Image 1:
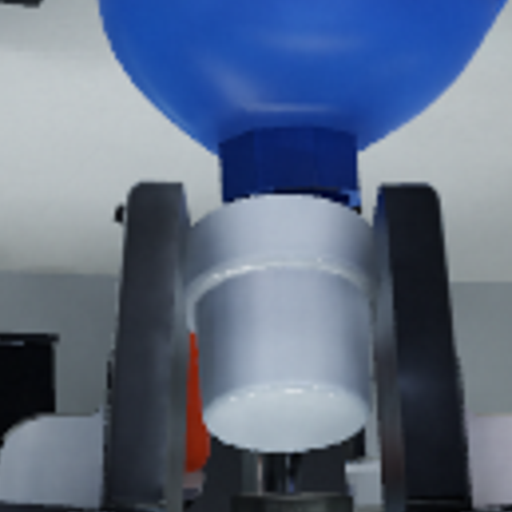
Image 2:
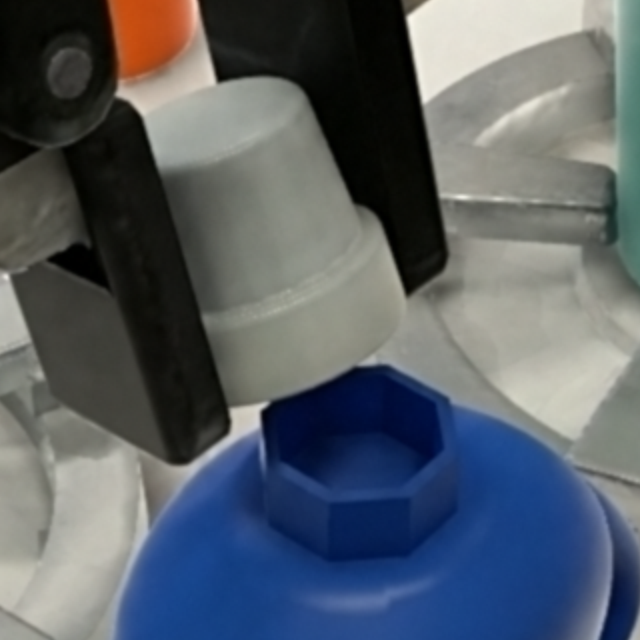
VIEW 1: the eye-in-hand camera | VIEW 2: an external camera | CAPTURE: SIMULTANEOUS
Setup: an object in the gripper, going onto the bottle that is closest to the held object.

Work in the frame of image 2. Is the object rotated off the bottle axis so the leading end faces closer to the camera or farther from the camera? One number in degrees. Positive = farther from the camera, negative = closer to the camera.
-17
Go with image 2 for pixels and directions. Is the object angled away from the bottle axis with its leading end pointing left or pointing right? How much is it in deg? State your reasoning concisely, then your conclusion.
Leading end at (281, 342)
20 mm back along its center line: (216, 155)
If it were straight, that would be at (277, 178)
The difference has a component of 62.2 px left
At about 10.99 px/mm, that's 62.2 / 10.99 = 5.7 mm
Its back end leans asin(5.7 / 20) = 17° that way, so its leading end points right
=> Right, 17°
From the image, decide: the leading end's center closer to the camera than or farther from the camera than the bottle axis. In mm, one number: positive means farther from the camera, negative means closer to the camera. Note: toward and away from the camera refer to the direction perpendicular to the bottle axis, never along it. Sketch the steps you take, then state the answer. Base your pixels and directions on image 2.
Image 2: leading end at (281, 342), bottle at (358, 431)
Image 1: leading end at (279, 250), bottle at (292, 204)
Let g be the gap along the axis, d the offset away from image 2's camera, and s the offset to the right in image 2
s ≈ -7.3 mm
In image 2 it looks 8.5 mm out along the axis: 0.71 g + 0.7 d + 0.01 s = 8.5
In image 1 it looks 5.8 mm out along the axis: 0.98 g - 0.15 d + 0.16 s = 5.8
Solving: g = 7.8 mm, d = 4.4 mm
=> +4.4
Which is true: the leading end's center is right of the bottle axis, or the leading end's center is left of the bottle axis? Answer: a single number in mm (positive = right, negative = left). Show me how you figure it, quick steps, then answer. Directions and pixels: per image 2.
Leading end at (281, 342), bottle at (358, 431)
Gap along the axis ≈ 7.8 mm
Pushed straight on, it lands at (282, 400)
Its miss has a component of 75.4 px left
Scale that way ≈ 10.37 px/mm
Offset = 75.4 / 10.37 = 7.3 mm
=> -7.3
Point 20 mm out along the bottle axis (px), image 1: (299, 351)
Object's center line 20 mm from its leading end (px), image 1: (287, 394)
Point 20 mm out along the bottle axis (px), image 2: (359, 274)
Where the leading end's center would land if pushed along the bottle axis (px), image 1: (277, 190)
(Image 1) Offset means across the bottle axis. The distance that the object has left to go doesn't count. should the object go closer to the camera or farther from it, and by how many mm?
farther from the camera, 8.3 mm
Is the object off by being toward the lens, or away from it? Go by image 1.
Toward the lens, 8.3 mm.
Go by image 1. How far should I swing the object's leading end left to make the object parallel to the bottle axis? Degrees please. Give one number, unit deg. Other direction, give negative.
0
